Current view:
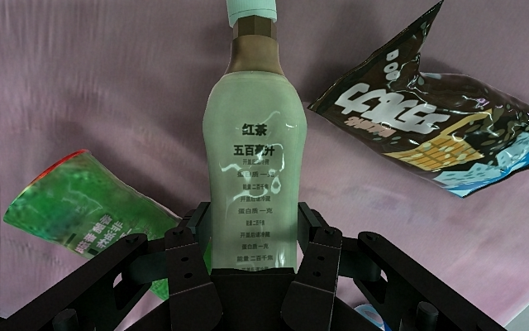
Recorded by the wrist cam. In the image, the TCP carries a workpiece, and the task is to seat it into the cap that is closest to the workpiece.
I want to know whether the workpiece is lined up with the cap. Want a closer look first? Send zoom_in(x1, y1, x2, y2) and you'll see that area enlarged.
zoom_in(150, 0, 370, 220)
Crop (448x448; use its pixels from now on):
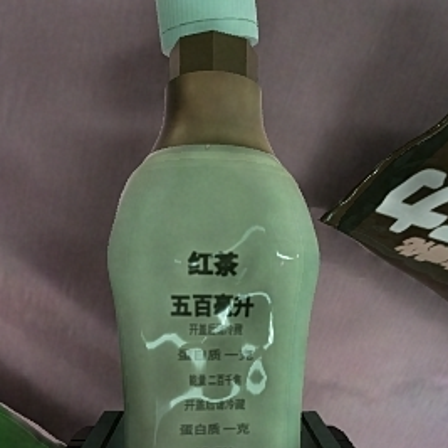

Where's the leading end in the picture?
(213, 54)

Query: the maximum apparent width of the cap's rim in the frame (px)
84

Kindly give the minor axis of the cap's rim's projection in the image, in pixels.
18

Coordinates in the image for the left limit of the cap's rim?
(168, 53)

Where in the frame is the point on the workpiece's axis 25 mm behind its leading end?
(213, 143)

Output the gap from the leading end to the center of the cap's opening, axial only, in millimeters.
4.7

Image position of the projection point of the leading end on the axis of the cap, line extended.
(212, 64)

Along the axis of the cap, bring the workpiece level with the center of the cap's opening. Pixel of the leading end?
(211, 35)

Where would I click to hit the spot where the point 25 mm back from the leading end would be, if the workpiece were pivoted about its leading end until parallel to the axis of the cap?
(223, 146)

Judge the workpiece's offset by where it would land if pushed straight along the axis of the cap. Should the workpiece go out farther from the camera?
Yes

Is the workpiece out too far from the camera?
No

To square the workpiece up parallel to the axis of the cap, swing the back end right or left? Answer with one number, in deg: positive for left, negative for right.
-7.0

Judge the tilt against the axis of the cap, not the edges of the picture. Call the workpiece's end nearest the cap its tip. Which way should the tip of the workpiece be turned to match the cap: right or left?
Left

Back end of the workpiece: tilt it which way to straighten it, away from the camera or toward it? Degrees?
Away from the camera, 15.9°

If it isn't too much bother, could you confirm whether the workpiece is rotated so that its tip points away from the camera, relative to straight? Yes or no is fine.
Yes
